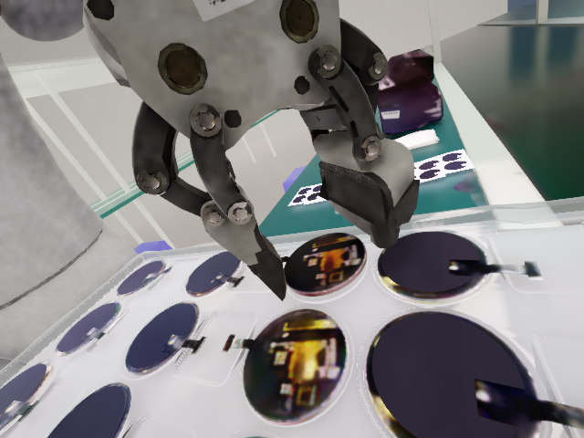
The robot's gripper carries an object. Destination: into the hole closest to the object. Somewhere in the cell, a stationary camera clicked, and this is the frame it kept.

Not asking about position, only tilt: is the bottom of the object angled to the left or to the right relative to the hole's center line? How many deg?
1.0° right
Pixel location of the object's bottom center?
(324, 263)
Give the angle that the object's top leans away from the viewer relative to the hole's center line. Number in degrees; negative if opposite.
0.7
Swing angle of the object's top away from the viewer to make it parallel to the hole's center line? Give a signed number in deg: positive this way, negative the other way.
-0.7
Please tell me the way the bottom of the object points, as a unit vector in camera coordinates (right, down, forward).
[0.40, 0.81, 0.43]
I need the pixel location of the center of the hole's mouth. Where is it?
(323, 266)
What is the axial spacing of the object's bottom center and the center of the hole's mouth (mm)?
7
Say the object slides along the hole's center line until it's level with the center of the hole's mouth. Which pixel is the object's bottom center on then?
(328, 272)
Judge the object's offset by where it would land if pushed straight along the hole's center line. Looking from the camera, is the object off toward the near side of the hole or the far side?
Near side
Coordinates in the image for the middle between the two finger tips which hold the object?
(324, 263)
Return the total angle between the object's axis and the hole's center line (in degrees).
1.3
